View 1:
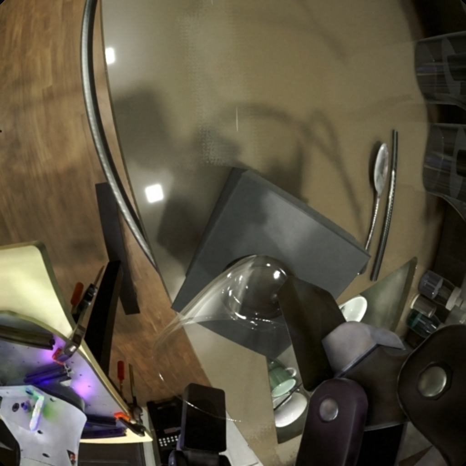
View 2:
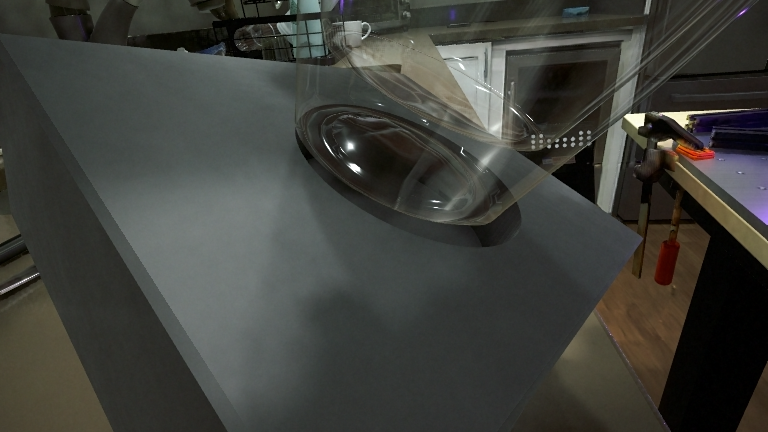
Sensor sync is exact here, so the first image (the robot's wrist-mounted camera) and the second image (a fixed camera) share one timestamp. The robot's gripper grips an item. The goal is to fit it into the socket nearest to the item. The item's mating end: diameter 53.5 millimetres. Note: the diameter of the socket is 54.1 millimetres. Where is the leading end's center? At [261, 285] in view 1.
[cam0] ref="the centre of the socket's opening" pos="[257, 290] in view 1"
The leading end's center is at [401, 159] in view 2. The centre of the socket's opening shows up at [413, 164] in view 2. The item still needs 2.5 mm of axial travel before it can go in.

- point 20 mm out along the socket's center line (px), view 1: [254, 309]
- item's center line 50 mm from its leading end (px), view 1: [252, 341]
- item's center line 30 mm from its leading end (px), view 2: [473, 13]
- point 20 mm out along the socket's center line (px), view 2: [454, 81]
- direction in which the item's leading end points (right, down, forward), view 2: [-0.39, 0.76, 0.52]
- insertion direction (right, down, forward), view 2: [-0.37, 0.76, 0.53]
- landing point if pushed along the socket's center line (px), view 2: [396, 169]
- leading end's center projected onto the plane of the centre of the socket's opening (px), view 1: [261, 283]
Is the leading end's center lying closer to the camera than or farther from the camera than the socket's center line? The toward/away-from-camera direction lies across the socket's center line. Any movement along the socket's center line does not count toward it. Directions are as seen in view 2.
closer
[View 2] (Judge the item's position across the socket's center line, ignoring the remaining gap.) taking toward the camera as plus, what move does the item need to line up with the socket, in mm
-6 mm
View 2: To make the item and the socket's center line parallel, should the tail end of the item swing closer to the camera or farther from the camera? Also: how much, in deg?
0 degrees
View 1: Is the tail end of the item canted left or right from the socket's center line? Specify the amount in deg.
left, 1 degree
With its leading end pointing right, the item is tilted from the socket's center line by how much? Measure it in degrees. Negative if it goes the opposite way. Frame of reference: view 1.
+1
